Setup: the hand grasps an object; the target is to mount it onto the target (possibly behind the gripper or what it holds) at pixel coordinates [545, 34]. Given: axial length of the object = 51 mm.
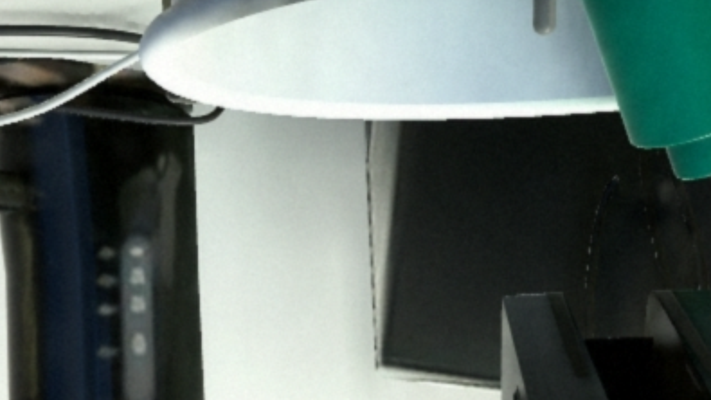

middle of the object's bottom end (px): (603, 340)
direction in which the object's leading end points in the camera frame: [-0.03, -1.00, 0.04]
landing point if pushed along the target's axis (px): (588, 30)
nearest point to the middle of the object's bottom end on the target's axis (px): (559, 342)

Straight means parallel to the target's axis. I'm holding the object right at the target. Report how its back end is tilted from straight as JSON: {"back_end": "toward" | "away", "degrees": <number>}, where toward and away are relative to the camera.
{"back_end": "toward", "degrees": 3}

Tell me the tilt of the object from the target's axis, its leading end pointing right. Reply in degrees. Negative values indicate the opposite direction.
0
